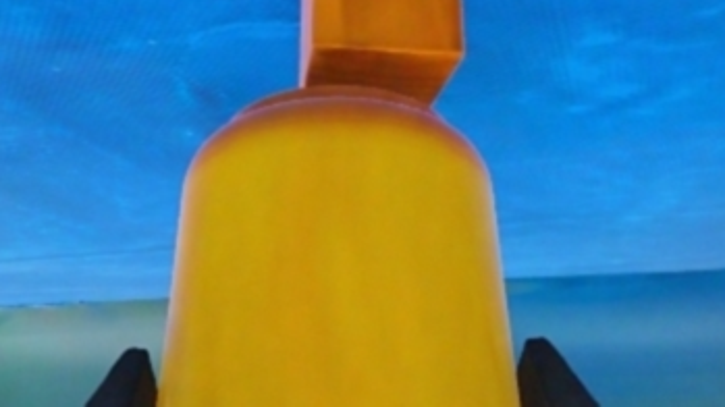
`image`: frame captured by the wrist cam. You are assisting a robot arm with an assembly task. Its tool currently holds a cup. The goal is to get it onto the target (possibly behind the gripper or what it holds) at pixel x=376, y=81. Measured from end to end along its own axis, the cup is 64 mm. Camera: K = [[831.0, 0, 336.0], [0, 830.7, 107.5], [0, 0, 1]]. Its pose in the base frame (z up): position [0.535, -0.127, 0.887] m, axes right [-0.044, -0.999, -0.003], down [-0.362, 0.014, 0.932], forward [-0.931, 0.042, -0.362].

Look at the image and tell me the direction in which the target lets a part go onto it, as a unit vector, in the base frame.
[0.00, 0.00, -1.00]
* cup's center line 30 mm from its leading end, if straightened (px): (337, 327)
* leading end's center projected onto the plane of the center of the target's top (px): (337, 76)

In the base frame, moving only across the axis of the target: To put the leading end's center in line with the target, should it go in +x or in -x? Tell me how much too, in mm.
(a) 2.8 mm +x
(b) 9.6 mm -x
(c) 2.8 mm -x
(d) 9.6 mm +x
c

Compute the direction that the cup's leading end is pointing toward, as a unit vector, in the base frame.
[-0.16, 0.01, -0.99]
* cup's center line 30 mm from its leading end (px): (338, 321)

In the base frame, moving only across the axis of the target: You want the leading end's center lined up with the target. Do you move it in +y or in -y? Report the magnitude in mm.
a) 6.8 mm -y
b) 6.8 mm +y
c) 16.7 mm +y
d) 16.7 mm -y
a

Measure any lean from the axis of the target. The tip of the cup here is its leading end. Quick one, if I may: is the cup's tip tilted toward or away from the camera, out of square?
Away

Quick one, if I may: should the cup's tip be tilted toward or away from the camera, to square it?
Toward

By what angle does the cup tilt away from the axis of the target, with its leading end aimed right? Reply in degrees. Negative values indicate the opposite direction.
-0.4

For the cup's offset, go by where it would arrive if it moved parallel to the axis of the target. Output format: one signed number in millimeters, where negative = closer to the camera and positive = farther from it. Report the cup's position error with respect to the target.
-2.7
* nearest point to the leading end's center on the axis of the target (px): (378, 148)
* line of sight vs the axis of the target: 67.0 degrees
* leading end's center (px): (337, 143)
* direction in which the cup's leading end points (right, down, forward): [0.00, -0.86, 0.51]
